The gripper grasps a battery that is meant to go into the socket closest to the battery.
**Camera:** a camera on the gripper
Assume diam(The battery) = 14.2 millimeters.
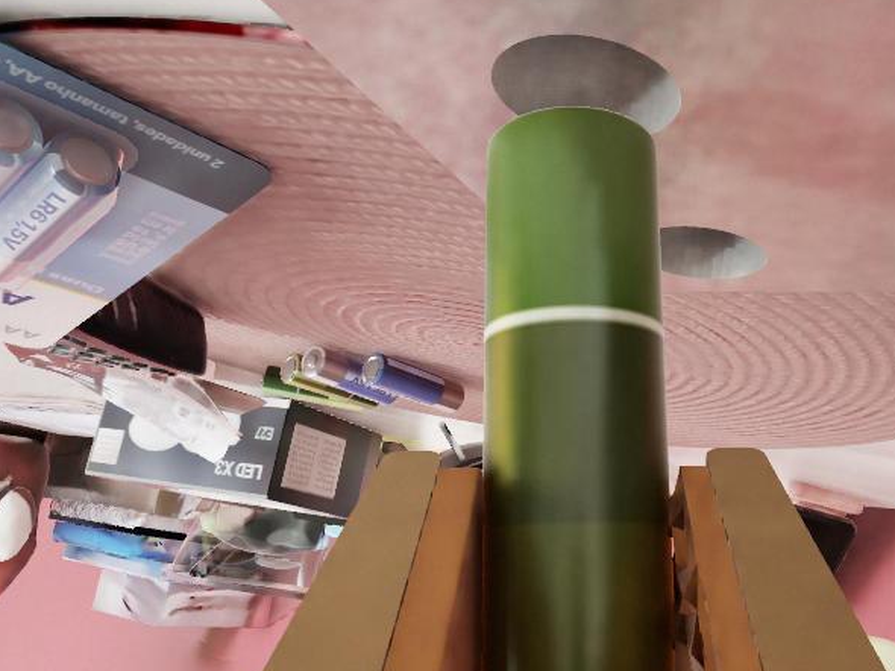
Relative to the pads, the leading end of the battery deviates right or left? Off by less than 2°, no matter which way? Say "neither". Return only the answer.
neither
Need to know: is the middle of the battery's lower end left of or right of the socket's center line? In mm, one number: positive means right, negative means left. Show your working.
Leading end at [571, 131], socket at [585, 93]
Gap along the axis ≈ 3.7 mm
Pushed straight in, it lands at [577, 92]
Its miss has a component of 7.7 px left
Scale that way ≈ 11.75 px/mm
Offset = 7.7 / 11.75 = 0.7 mm
=> -0.7
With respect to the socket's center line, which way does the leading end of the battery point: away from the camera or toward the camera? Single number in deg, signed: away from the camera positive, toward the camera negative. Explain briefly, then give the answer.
If it were straight, the battery would be seen about 62° from end-on
It's seen about 61° from end-on
Its back end leans 62 - 61 = 1° toward the camera, so its leading end points away from the camera
=> 1
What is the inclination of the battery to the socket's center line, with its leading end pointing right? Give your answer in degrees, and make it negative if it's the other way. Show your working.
Leading end at [571, 131]
30 mm back along its center line: [576, 488]
If it were straight, that would be at [511, 484]
The difference has a component of 64.2 px right
At about 13.11 px/mm, that's 64.2 / 13.11 = 4.9 mm
Its back end leans asin(4.9 / 30) = 9° that way, so its leading end points left
=> -9
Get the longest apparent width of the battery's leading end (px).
156 px
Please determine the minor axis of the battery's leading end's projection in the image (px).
78 px
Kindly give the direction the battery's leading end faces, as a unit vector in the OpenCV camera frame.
[-0.01, -0.97, 0.24]
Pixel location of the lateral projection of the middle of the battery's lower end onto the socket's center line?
[579, 132]
